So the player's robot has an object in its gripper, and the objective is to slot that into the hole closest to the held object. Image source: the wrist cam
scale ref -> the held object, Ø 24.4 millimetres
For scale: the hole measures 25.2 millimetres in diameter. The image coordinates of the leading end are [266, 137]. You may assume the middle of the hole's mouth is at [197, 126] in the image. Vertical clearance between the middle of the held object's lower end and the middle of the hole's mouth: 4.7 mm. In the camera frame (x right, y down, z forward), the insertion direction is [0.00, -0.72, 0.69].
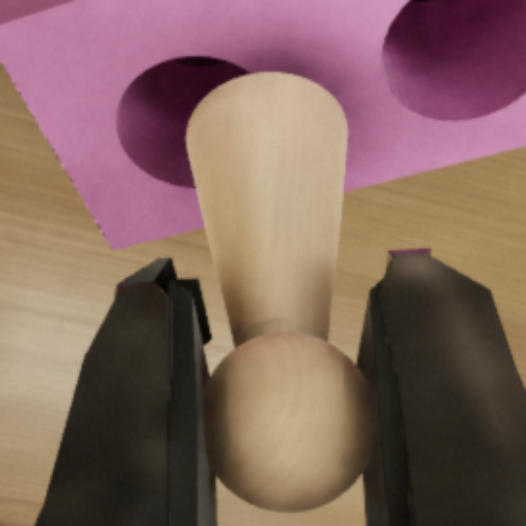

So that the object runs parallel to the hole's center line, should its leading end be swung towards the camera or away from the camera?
away

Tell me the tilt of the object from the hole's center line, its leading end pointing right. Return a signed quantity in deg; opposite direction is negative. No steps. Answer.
0
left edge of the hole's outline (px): [116, 128]
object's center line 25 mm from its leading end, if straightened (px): [274, 253]
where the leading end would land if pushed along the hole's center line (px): [265, 119]
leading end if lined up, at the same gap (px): [196, 144]
